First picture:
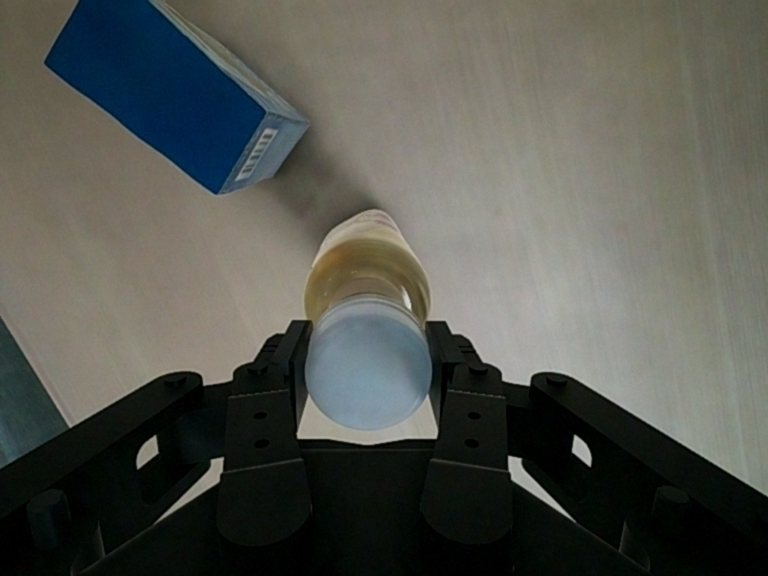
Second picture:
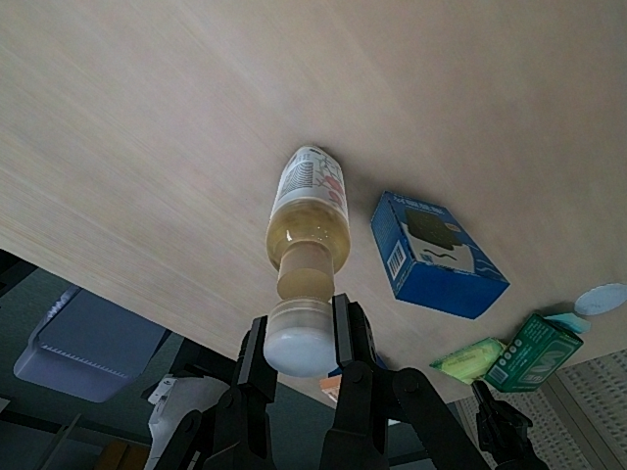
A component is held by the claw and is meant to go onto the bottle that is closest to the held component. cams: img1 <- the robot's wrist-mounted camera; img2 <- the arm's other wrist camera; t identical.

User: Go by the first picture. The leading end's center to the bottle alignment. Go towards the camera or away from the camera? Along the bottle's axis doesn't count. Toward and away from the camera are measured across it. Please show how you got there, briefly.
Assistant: The first picture: leading end at (368, 349), bottle at (367, 334)
The second picture: leading end at (305, 321), bottle at (305, 289)
Let g be the gap along the axis, d the offset away from the first picture's camera, and s the offset to the right in the first picture
s ≈ 0.3 mm
In the first picture it looks 5.5 mm out along the axis: 0.36 g + 0.93 d = 5.5
In the second picture it looks 17.3 mm out along the axis: 0.74 g - 0.6 d + 0.3 s = 17.3
Solving: g = 21.4 mm, d = -2.4 mm
Answer: Away
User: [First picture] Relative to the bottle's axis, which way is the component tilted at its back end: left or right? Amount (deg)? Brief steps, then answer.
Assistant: Leading end at (368, 349)
20 mm back along its center line: (368, 377)
If it were straight, that would be at (368, 375)
The difference has a component of 0.1 px right
At about 3.27 px/mm, that's 0.1 / 3.27 = 0.0 mm
Its back end leans asin(0.0 / 20) = 0° that way
Answer: 0°
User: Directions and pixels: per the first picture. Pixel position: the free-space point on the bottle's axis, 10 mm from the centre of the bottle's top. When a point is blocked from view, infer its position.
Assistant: (367, 343)
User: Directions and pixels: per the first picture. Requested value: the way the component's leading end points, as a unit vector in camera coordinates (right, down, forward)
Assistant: [-0.04, -0.29, 0.96]
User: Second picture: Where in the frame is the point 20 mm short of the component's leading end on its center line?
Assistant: (303, 356)
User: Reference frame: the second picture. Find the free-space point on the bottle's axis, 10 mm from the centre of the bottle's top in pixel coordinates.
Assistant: (305, 302)
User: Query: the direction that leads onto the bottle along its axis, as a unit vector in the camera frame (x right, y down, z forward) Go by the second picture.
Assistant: [0.01, -0.59, 0.81]
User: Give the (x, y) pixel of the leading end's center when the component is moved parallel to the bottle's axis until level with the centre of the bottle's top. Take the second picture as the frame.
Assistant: (306, 292)
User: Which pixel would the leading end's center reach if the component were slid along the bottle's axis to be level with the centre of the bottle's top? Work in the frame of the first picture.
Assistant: (368, 328)
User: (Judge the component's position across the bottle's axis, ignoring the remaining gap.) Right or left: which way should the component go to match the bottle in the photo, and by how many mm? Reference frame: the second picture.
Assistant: Left, 0.7 mm
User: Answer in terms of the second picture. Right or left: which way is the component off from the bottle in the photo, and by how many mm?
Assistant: Right, 0.7 mm
